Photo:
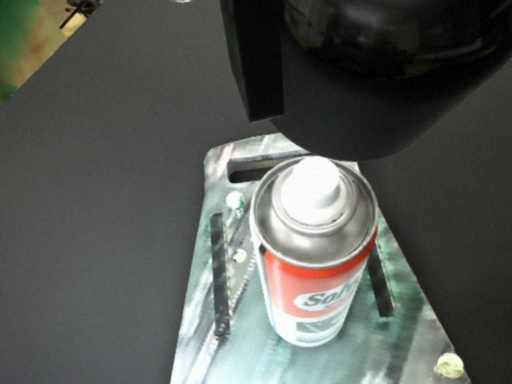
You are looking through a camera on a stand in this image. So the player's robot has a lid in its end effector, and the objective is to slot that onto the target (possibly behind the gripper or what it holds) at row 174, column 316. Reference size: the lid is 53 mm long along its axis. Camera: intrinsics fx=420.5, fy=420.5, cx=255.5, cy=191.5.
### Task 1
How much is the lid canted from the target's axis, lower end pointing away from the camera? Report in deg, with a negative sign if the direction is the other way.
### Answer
18.4
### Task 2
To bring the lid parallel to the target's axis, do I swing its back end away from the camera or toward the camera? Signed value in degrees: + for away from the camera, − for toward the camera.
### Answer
18.4
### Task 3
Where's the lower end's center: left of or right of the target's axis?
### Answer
Right
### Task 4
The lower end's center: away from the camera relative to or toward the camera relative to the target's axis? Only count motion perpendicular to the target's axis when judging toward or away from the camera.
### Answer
Away
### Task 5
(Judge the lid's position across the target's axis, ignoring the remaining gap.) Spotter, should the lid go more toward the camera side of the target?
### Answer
Yes
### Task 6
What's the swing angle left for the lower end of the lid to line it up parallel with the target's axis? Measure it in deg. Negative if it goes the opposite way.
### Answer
-8.2
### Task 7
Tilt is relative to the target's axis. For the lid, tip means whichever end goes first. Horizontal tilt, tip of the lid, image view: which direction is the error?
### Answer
Left
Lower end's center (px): (350, 65)
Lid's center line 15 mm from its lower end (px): (365, 32)
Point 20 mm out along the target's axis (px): (318, 138)
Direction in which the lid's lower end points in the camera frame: [-0.01, 0.20, 0.98]
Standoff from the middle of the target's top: 44.6 mm
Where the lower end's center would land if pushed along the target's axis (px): (335, 162)
